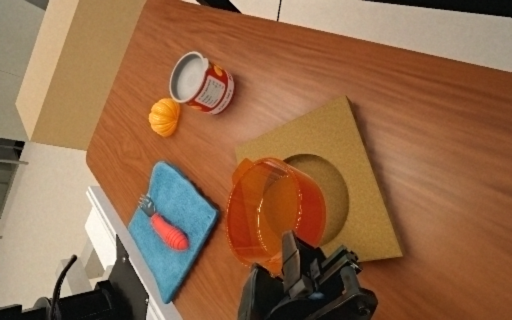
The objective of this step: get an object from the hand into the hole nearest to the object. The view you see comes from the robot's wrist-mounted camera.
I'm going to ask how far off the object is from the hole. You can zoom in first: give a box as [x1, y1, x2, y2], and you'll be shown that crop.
[200, 100, 410, 310]
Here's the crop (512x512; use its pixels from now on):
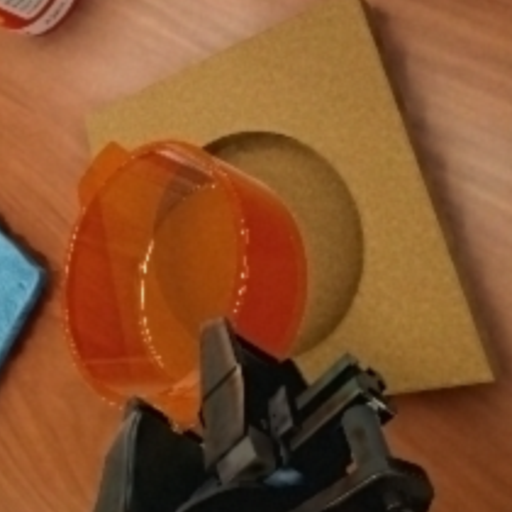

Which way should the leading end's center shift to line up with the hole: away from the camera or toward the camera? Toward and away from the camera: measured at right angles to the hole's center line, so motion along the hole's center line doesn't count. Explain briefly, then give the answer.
Leading end at (214, 283), hole at (246, 243)
Gap along the axis ≈ 13.1 mm
Pushed straight in, it lands at (231, 282)
Its miss has a component of 16.6 px away from the camera
Scale that way ≈ 2.38 px/mm
Offset = 16.6 / 2.38 = 7.0 mm
=> Toward

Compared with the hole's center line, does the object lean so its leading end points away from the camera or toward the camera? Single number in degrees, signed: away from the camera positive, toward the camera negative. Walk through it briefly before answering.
If it were straight, the object would be seen about 29° from end-on
It's seen about 42° from end-on
Its back end leans 42 - 29 = 13° away from the camera, so its leading end points toward the camera
=> -13

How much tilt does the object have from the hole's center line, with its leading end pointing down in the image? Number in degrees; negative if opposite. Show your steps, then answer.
Leading end at (214, 283)
30 mm back along its center line: (156, 269)
If it were straight, that would be at (171, 285)
The difference has a component of 15.4 px up in the image
At about 3.08 px/mm, that's 15.4 / 3.08 = 5.0 mm
Its back end leans asin(5.0 / 30) = 10° that way, so its leading end points down in the image
=> 10

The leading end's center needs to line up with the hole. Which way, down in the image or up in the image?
Up

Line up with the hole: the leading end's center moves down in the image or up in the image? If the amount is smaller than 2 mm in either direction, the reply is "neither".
Up

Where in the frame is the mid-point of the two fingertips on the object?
(203, 382)

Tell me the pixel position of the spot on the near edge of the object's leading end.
(311, 281)

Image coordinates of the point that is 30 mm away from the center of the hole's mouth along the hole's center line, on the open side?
(208, 241)
